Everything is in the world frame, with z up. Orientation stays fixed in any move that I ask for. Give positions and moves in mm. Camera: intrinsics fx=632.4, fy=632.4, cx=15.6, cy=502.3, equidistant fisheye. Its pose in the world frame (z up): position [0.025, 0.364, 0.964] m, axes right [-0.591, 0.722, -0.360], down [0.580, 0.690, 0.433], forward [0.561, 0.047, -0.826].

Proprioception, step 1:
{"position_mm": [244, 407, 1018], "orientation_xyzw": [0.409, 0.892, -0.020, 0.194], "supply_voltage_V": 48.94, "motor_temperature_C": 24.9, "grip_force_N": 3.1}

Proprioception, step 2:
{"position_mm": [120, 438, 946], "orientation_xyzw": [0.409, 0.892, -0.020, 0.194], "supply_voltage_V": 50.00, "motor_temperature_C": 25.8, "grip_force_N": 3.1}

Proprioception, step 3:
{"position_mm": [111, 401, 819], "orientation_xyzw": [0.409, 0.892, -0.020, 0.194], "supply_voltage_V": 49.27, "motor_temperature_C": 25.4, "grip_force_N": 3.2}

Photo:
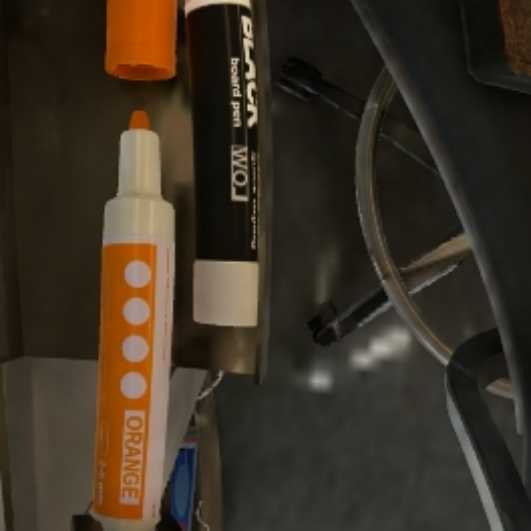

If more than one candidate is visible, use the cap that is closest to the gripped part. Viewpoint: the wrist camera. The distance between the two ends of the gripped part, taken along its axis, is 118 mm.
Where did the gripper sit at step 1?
[244, 407, 1018]
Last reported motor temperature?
25.4 C
